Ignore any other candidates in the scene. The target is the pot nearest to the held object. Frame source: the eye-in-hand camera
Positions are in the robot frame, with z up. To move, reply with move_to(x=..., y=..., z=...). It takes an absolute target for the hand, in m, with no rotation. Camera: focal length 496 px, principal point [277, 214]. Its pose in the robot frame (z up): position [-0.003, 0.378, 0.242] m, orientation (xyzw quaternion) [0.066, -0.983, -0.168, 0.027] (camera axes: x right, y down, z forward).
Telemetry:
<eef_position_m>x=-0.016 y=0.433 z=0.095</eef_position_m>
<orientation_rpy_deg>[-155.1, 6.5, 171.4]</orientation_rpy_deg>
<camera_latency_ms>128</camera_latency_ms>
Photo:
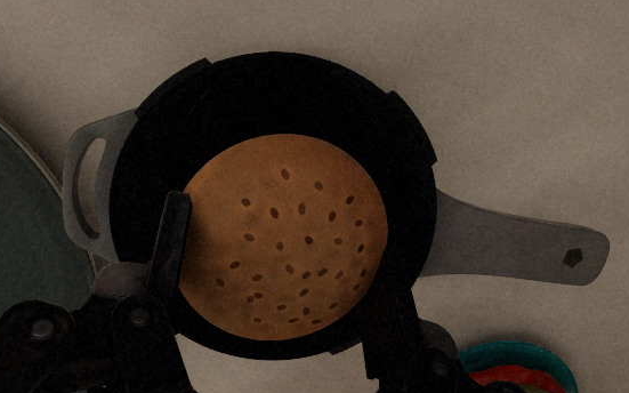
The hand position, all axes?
x=-0.016 y=0.433 z=0.095
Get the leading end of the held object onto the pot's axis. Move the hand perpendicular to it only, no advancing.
move_to(x=-0.015, y=0.434, z=0.095)
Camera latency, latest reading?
128 ms
